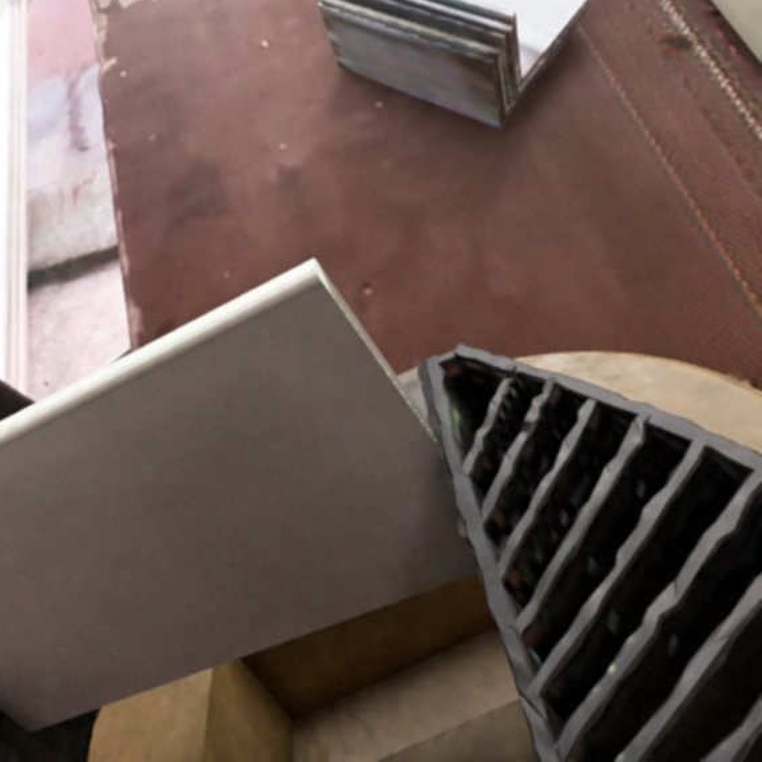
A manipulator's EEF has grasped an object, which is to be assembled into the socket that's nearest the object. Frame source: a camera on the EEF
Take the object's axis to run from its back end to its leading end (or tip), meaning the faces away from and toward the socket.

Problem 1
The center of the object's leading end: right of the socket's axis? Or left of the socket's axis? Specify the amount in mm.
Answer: 7.5 mm left

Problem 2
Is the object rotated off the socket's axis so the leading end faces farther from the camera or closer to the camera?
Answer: Farther

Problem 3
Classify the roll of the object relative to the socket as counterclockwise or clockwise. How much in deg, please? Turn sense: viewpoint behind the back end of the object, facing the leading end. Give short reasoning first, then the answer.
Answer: Across its leading end, its midline runs from (63, 617) to (483, 445)
Matched to the socket, that would run from (58, 638) to (476, 426)
So it's rolled about 6° clockwise
So: 6 degrees clockwise

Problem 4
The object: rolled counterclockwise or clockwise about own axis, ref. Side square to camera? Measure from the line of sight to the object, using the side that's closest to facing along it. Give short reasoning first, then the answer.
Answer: Across its leading end, its midline runs from (63, 617) to (483, 445)
Square to the camera, that would run from (61, 737) to (419, 368)
So it's rolled about 34° clockwise
So: Clockwise

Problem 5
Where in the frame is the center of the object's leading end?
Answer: (253, 539)

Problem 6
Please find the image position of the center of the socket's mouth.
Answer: (402, 627)

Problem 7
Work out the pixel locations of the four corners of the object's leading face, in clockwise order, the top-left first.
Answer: (88, 526), (458, 360), (517, 560), (31, 733)

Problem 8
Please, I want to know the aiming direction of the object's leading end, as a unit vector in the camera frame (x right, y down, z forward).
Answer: [0.54, 0.74, 0.40]

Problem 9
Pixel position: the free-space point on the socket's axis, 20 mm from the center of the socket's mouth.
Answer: (316, 513)

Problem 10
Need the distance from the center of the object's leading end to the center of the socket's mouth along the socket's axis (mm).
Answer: 22.9

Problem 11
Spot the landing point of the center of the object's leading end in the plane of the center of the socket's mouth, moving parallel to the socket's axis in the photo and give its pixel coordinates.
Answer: (357, 671)

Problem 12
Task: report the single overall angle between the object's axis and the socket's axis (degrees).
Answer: 10
